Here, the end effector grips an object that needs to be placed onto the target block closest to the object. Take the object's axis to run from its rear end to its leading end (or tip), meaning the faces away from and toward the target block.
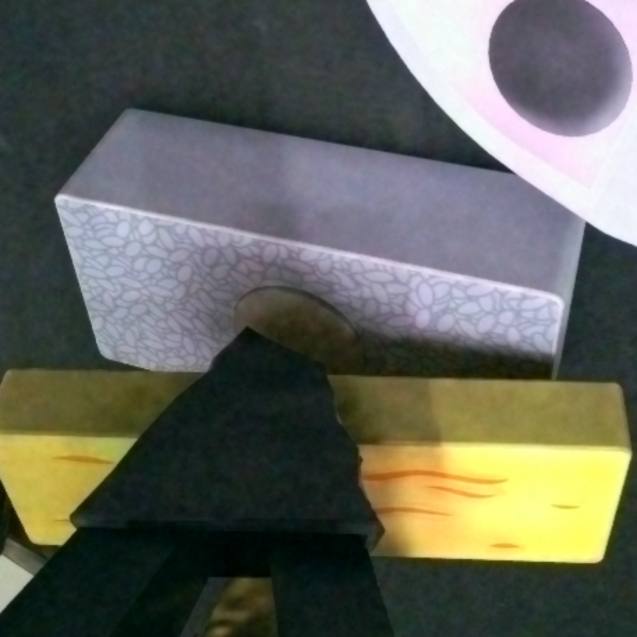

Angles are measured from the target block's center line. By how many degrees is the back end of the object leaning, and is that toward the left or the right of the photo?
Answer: 15°, toward the right.
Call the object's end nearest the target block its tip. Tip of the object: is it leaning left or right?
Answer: Left.
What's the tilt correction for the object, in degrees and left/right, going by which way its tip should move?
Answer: 15° right
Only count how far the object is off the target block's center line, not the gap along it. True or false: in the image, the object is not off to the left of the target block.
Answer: True
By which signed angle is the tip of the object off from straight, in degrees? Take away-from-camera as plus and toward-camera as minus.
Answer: +5°
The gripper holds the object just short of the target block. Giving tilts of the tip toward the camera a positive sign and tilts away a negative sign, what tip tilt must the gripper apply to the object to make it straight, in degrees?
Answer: +5°
